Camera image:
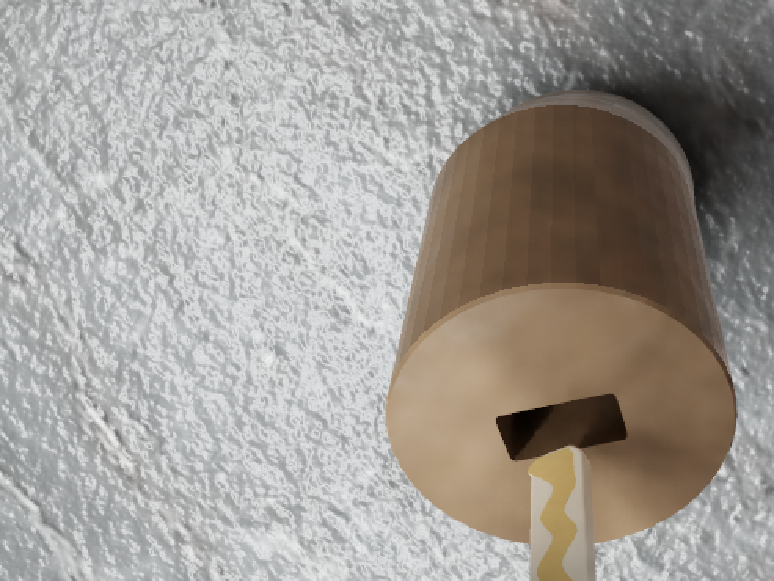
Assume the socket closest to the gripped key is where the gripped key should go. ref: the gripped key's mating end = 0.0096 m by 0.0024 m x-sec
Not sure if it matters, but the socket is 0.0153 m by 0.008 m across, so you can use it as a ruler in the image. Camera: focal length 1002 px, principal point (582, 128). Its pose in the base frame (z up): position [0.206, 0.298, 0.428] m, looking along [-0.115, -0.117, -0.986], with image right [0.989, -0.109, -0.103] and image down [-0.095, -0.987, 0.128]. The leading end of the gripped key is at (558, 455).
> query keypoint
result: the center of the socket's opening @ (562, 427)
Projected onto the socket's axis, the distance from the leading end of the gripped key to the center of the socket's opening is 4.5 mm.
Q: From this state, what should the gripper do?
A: Twist the gripped key 12 degrees clockwise, as seen from its back end. Then slide it straight in.
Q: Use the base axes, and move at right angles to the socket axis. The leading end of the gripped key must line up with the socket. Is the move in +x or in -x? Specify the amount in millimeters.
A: 0 mm
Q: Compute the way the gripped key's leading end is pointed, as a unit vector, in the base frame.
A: [-0.09, 0.36, -0.93]
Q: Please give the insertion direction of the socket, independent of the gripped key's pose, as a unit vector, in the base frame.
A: [-0.08, 0.36, -0.93]
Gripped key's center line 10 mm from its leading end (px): (559, 523)
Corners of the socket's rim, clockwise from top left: (493, 416), (614, 391), (629, 439), (511, 462)
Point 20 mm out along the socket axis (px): (562, 566)
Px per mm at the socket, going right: 8.1
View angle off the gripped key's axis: 46 degrees
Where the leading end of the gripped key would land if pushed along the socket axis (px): (558, 427)
